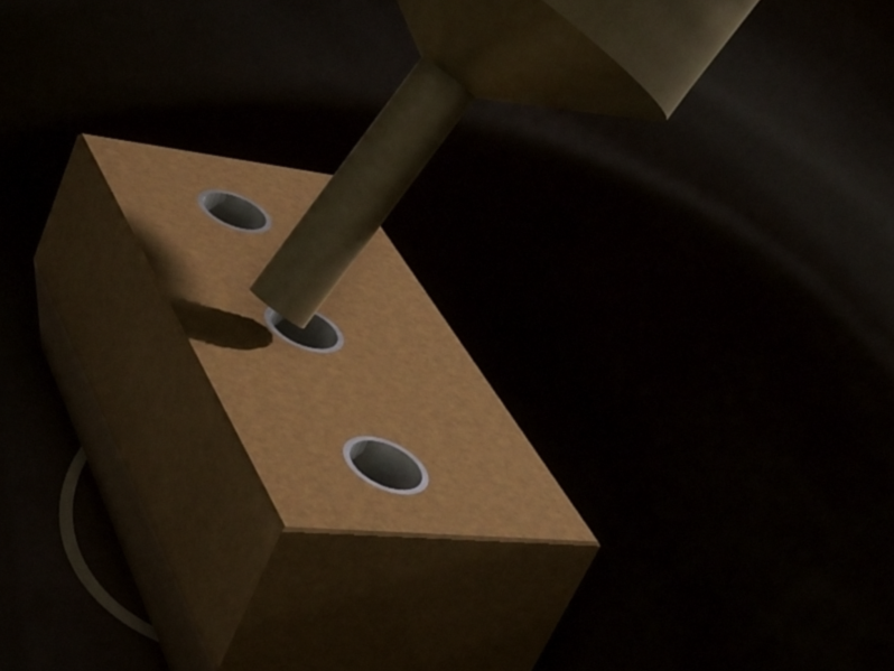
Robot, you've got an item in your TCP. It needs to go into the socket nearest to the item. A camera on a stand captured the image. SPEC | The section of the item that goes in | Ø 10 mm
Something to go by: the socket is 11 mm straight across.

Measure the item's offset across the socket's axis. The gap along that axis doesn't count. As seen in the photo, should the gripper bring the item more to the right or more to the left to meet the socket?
It should bring it more to the right.
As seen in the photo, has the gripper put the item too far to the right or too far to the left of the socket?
It has put it too far to the left.
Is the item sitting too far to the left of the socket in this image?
Yes
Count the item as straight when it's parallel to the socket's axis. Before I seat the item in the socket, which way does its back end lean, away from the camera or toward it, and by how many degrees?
Away from the camera, by 22 degrees.
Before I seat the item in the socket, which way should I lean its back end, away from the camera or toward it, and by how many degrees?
Toward the camera, by 22 degrees.
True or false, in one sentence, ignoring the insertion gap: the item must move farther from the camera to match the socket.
True, it must move farther from the camera.
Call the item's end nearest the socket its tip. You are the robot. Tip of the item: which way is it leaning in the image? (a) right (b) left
b
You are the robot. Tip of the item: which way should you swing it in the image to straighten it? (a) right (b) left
a
